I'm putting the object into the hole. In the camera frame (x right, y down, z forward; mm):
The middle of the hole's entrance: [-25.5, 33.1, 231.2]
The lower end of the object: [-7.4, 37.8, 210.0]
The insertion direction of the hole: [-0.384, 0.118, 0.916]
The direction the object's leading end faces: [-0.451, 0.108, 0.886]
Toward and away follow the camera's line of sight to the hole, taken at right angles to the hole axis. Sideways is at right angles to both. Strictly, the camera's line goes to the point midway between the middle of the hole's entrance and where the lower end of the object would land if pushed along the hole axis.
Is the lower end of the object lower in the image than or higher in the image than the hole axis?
lower
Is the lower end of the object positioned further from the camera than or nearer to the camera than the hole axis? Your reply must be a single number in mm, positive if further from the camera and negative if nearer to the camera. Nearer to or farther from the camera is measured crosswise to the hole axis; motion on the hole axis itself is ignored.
9.5
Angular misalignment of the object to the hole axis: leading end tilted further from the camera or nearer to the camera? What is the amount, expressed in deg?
4° nearer
